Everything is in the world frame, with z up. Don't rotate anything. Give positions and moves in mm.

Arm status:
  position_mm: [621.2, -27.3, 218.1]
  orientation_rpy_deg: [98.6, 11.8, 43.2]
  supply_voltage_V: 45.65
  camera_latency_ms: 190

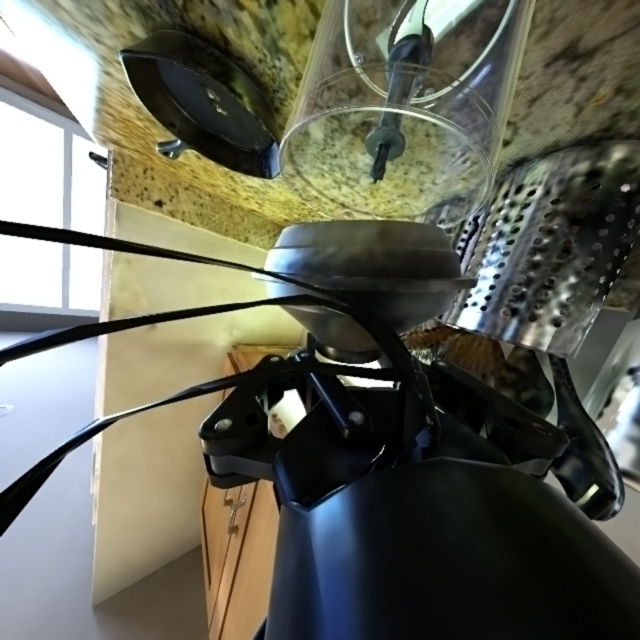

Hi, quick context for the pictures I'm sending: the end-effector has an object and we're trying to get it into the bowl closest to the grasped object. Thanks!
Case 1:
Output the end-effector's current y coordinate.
-27.3 mm
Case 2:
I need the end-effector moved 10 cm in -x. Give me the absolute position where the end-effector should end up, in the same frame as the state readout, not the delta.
[521.2, -27.3, 218.1]
